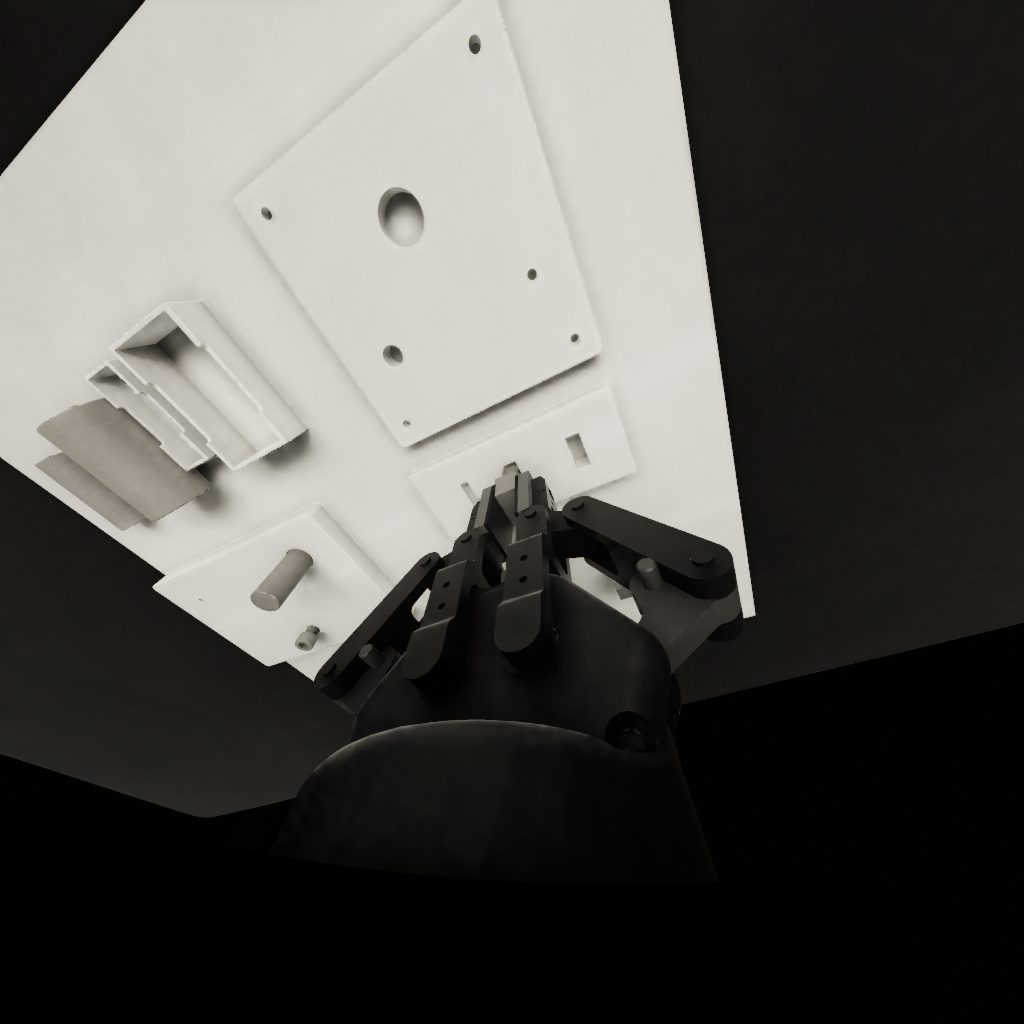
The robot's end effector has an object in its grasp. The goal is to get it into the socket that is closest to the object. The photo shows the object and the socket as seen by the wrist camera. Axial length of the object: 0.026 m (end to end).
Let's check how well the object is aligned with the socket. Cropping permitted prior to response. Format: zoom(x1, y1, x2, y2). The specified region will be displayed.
zoom(470, 420, 570, 520)
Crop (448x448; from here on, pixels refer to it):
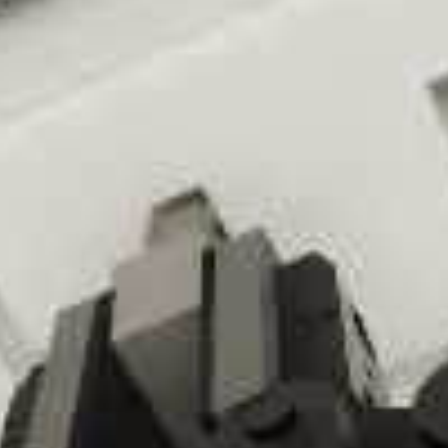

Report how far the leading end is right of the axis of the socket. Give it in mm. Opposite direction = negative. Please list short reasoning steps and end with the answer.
Leading end at (200, 266), socket at (198, 263)
Gap along the axis ≈ 1.2 mm
Pushed straight in, it lands at (200, 262)
Its miss has a component of 1.8 px right
Scale that way ≈ 8.09 px/mm
Offset = 1.8 / 8.09 = 0.2 mm
Answer: 0.2

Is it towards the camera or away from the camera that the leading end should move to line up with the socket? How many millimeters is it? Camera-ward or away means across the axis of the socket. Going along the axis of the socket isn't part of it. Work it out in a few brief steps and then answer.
Leading end at (200, 266), socket at (198, 263)
Gap along the axis ≈ 1.2 mm
Pushed straight in, it lands at (200, 262)
Its miss has a component of 1.7 px towards the camera
Scale that way ≈ 7.16 px/mm
Offset = 1.7 / 7.16 = 0.2 mm
Answer: Away, 0.2 mm

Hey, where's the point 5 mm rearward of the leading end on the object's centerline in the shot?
(200, 288)

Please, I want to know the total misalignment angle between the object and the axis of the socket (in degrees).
4°
